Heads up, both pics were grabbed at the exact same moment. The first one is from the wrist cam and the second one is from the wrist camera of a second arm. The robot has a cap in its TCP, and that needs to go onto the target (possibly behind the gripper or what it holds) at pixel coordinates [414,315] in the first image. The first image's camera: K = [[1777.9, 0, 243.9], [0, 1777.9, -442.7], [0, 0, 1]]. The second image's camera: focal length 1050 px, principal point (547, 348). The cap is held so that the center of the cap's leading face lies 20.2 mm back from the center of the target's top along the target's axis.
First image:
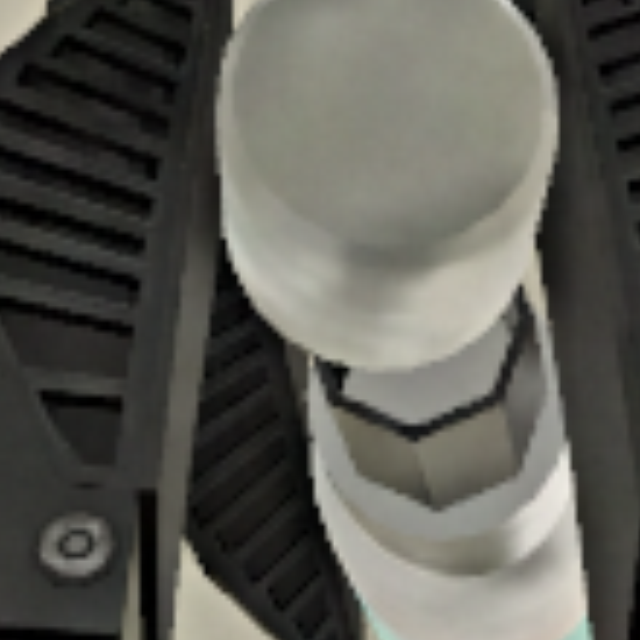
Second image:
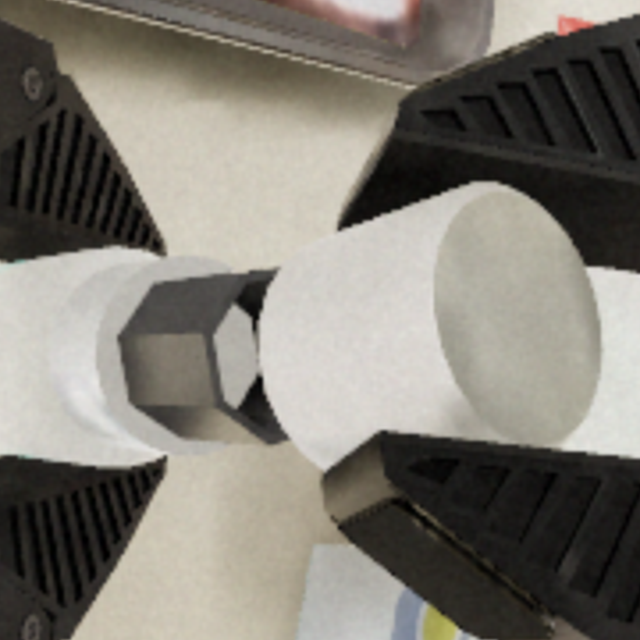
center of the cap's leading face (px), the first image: (376, 209)
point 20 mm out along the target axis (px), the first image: (390, 236)
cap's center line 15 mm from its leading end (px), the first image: (382, 143)
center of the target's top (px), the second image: (286, 353)
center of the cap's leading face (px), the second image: (363, 358)
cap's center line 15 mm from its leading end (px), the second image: (453, 335)
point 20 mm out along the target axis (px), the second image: (381, 351)
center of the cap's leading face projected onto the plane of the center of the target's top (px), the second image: (268, 359)
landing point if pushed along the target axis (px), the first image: (401, 290)
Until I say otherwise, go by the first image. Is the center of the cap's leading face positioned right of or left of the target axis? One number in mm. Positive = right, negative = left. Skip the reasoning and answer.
-0.5
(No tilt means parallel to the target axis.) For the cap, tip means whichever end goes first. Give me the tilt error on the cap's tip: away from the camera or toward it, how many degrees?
Away from the camera, 4°
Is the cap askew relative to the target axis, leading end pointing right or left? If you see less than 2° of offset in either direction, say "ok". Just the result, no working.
left
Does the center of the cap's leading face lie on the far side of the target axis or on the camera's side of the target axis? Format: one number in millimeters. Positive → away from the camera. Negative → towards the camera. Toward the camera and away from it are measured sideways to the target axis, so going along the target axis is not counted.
2.9
